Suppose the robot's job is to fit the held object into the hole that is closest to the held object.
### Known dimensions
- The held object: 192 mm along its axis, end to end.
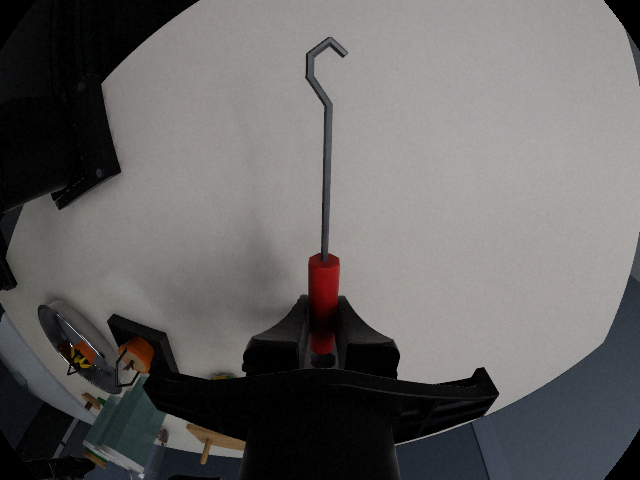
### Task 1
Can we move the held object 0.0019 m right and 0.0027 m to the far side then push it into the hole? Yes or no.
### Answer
Yes. It's already straight, so go ahead.
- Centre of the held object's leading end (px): (321, 345)
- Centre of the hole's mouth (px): (322, 359)
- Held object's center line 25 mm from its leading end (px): (322, 322)
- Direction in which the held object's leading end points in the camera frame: [-0.02, 0.90, 0.44]
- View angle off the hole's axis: 39°
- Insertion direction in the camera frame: [-0.04, 0.91, 0.41]
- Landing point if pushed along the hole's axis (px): (320, 362)
